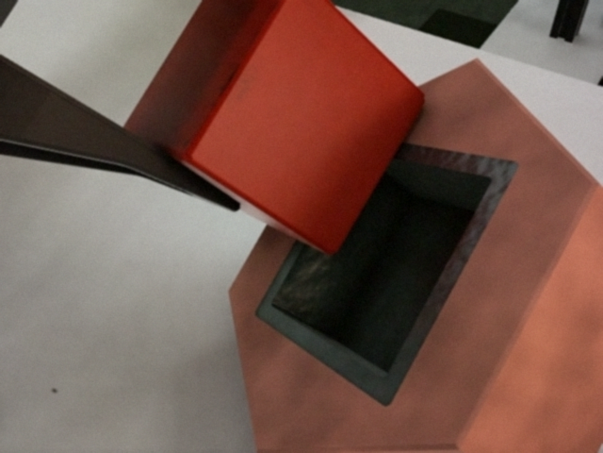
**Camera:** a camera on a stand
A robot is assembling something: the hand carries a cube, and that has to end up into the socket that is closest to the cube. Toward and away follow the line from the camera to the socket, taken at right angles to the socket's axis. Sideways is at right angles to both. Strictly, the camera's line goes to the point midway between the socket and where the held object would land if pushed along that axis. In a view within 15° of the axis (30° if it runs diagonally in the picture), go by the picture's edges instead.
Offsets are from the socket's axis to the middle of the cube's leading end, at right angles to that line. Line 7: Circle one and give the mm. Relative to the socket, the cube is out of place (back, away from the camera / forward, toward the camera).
Back, away from the camera, 36.0 mm
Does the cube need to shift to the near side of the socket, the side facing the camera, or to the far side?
near
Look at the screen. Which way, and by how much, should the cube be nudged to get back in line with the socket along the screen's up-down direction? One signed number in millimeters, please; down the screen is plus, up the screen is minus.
+12.9 mm
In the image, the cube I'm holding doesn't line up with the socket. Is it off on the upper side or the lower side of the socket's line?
upper
